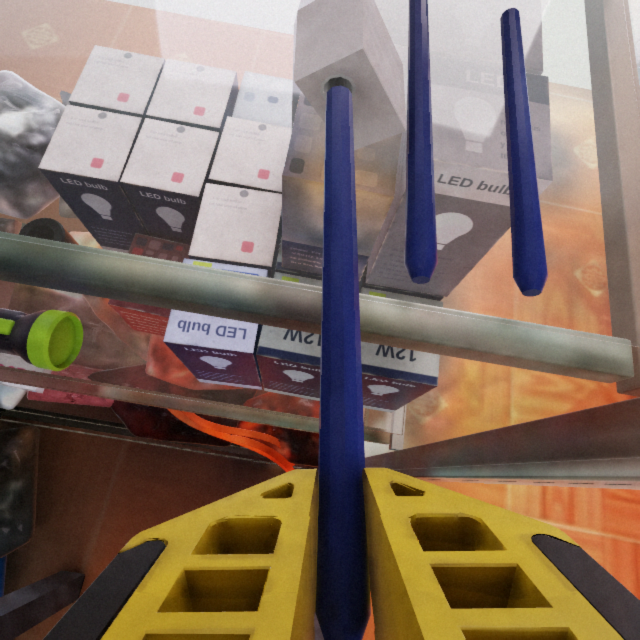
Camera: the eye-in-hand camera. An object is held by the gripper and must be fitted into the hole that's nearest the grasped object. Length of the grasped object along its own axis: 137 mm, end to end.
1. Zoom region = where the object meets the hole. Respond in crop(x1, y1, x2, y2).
crop(220, 40, 440, 260)
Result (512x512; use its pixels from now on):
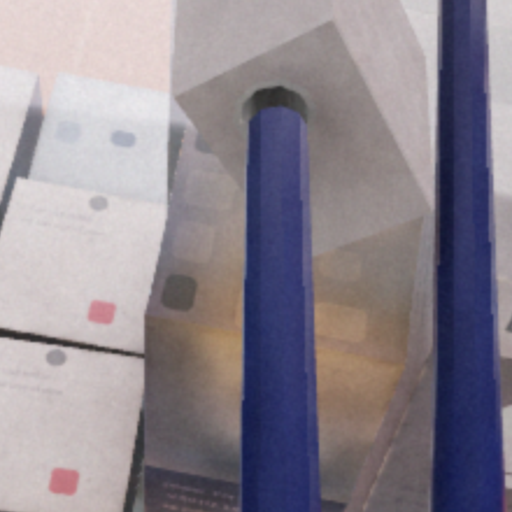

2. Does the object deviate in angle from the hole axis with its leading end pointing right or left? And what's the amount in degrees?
0.7 deg left

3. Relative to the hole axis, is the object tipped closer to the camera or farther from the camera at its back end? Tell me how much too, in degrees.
1.1 deg closer

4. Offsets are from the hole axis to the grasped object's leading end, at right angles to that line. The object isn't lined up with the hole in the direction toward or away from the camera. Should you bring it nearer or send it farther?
Farther

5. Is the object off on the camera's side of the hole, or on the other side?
the camera's side
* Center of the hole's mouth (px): [274, 115]
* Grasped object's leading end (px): [276, 132]
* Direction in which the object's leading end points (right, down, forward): [0.01, -0.94, 0.35]
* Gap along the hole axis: 9.5 mm
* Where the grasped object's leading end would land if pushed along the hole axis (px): [277, 76]
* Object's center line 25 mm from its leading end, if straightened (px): [275, 293]
